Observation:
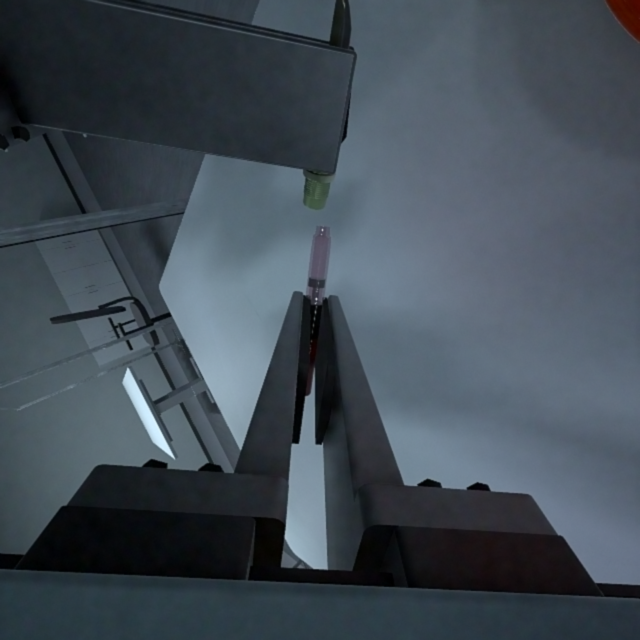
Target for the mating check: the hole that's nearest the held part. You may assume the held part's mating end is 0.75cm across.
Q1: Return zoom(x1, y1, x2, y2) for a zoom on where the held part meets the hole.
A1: zoom(260, 170, 390, 300)
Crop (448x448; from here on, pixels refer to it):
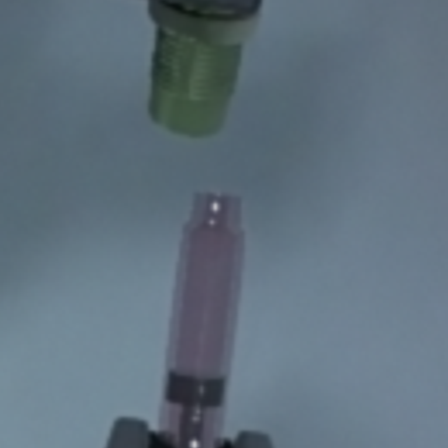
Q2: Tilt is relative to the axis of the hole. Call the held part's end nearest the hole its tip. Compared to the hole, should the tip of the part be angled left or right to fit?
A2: Right.
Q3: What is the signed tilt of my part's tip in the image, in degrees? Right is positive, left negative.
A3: -3.7°
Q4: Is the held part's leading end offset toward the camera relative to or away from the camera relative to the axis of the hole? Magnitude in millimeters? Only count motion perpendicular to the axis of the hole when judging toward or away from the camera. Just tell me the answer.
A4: Toward, 4.0 mm
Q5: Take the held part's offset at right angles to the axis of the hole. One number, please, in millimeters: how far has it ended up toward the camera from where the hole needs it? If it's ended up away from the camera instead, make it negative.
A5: +4.0 mm
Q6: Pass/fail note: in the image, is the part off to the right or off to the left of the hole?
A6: Off to the right
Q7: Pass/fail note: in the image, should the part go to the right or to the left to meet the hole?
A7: To the left
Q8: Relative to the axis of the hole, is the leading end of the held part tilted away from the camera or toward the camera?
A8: Away
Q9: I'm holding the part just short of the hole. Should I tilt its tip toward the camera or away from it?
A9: Toward the camera.
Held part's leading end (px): [219, 193]
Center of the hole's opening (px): [186, 119]
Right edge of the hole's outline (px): [219, 126]
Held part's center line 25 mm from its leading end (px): [192, 418]
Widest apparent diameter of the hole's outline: 67 px
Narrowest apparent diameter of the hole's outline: 28 px
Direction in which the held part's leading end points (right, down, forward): [0.12, -0.95, -0.29]
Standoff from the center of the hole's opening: 5.6 mm
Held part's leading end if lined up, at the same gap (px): [178, 168]
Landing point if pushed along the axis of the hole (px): [228, 144]
